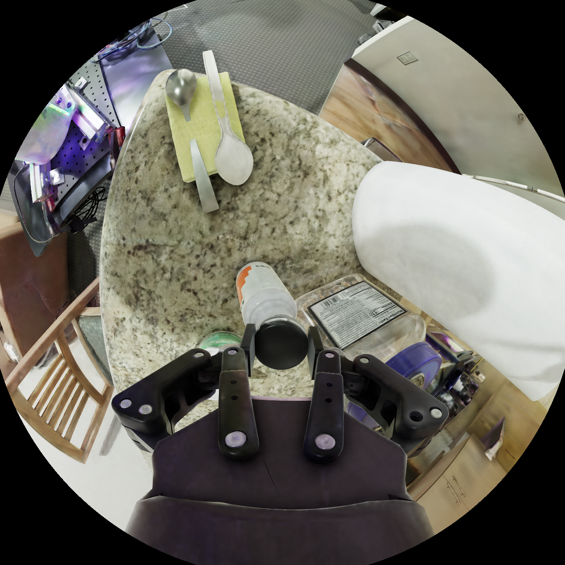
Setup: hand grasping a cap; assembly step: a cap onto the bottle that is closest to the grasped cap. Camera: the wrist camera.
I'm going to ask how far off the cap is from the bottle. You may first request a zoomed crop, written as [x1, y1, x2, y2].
[230, 290, 330, 390]
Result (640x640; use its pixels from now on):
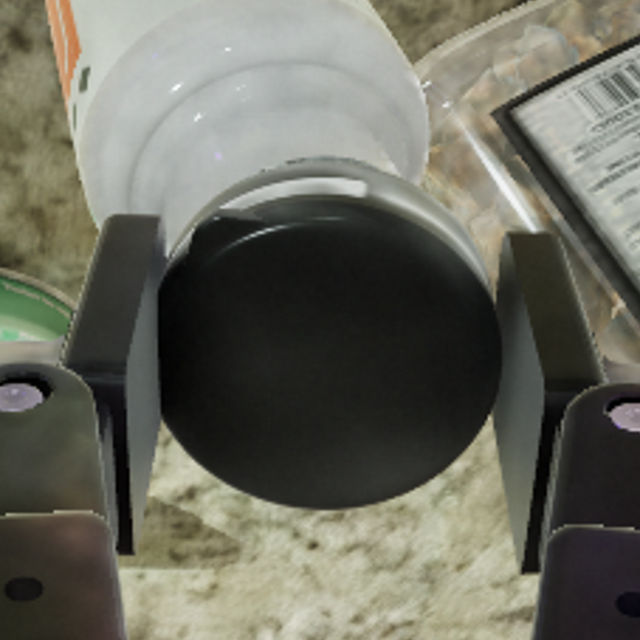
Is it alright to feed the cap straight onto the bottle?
Not yet. Swing the cap's rear end 12 degrees right and 18 degrees away from the camera, pivoting on its leading end. Then guide it straight on.
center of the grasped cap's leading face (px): (325, 314)
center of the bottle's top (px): (304, 261)
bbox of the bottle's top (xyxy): [180, 155, 423, 356]
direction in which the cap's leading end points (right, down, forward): [0.02, -0.20, 0.98]
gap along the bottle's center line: 9.8 mm
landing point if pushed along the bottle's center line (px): (304, 265)
